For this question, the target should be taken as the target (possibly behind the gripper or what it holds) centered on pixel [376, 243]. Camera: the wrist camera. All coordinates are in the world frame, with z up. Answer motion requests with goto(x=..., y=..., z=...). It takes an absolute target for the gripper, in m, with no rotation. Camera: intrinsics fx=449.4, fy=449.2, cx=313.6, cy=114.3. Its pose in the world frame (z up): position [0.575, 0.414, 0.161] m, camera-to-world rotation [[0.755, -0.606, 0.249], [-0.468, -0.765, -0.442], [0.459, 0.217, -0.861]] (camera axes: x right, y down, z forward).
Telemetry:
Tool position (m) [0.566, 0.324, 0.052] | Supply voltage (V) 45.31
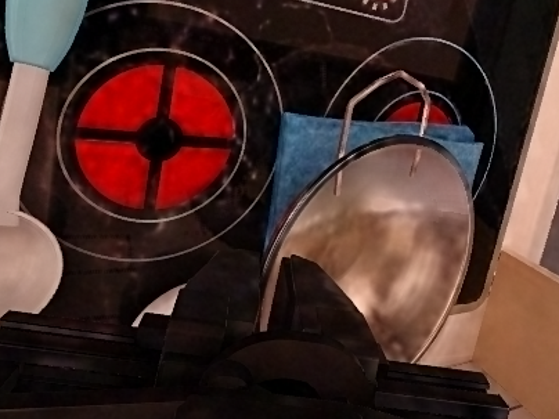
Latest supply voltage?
45.31 V

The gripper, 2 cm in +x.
goto(x=0.586, y=0.324, z=0.052)
